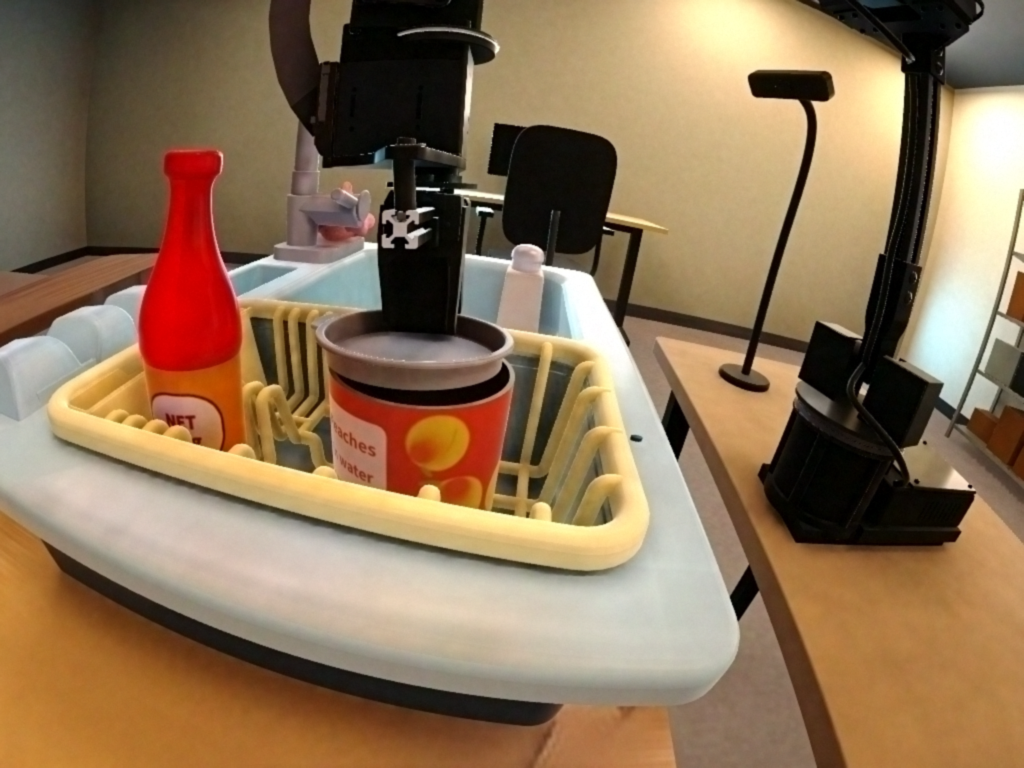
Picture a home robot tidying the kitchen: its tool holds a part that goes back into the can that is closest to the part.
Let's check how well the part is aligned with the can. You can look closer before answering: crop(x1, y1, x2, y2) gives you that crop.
crop(220, 140, 610, 530)
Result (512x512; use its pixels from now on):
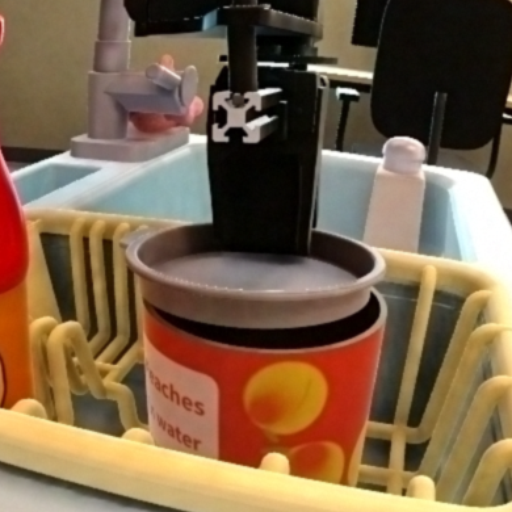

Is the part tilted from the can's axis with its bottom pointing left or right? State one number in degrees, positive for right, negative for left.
1

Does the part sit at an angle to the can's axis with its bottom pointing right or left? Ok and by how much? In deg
Right, 1°

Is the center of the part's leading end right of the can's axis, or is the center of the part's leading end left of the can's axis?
Left

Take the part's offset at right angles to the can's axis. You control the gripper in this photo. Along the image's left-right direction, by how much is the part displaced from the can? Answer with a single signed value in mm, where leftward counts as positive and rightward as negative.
+3 mm
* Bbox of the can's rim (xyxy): [149, 255, 381, 350]
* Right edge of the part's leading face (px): (369, 290)
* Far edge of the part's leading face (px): (257, 252)
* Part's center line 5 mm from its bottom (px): (255, 265)
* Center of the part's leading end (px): (254, 283)
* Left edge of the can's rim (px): (150, 287)
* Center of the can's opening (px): (265, 294)

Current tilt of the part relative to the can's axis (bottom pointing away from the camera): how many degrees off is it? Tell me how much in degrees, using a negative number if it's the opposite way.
-4

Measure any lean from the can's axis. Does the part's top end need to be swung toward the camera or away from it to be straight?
The top end needs to be swung toward the camera.
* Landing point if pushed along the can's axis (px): (253, 295)
